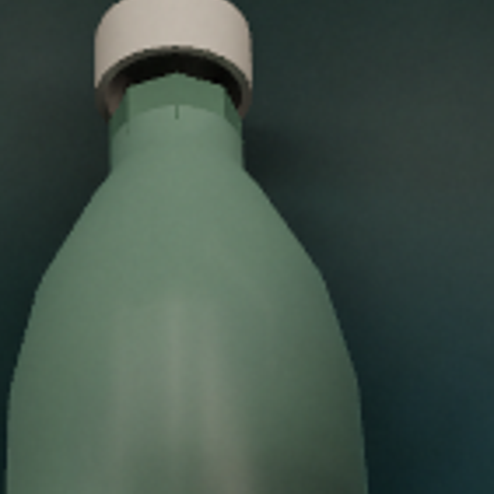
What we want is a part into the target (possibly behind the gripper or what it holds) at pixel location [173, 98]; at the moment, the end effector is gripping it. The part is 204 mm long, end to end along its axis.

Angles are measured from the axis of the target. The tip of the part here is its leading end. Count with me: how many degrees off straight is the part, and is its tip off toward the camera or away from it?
5 degrees, away from the camera.
